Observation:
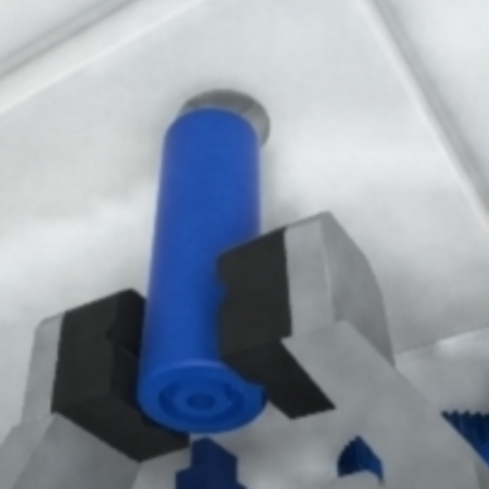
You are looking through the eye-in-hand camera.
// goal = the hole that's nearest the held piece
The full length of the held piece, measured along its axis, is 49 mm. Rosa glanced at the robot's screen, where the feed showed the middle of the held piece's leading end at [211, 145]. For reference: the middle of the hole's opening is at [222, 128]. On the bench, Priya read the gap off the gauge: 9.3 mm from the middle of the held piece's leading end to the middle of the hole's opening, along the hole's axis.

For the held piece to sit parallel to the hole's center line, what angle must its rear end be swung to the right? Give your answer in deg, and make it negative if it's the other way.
0.7
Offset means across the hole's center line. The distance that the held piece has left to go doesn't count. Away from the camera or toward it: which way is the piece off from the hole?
toward
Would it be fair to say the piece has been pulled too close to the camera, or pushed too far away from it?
pulled
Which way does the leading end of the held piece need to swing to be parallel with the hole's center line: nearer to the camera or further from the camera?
nearer
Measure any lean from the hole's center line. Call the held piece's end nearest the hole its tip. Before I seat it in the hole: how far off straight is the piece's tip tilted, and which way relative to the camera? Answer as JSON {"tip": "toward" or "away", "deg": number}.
{"tip": "away", "deg": 1.5}
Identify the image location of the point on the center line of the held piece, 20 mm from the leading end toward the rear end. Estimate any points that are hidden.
[207, 232]
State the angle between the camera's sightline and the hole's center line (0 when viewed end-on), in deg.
39.9°
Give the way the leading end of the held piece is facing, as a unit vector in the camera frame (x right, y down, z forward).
[0.06, -0.71, 0.70]
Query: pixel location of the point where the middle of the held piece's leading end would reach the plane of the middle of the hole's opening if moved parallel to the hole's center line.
[211, 110]
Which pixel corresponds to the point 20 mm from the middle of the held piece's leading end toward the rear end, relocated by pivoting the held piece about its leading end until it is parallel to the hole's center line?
[209, 234]
